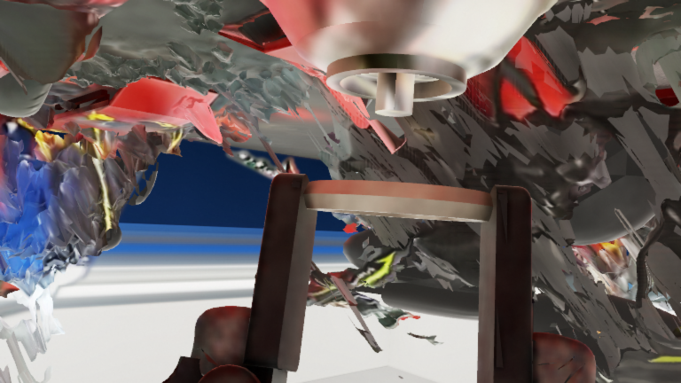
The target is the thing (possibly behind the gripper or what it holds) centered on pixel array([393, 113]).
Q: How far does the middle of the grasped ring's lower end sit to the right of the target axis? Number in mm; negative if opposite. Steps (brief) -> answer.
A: Leading end at x=398, y=189, target at x=393, y=113
Gap along the axis ≈ 16.4 mm
Pushed straight on, it lands at x=403, y=113
Its miss has a component of 9.4 px right
Scale that way ≈ 4.68 px/mm
Offset = 9.4 / 4.68 = 2.0 mm
So: 2.0
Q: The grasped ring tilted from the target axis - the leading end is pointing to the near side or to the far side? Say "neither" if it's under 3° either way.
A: neither
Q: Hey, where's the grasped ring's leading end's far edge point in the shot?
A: x=397, y=195
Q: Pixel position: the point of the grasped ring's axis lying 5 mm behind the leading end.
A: x=396, y=212
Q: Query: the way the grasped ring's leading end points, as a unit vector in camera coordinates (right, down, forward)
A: [0.07, -1.00, 0.06]
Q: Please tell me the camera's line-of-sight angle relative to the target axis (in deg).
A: 79
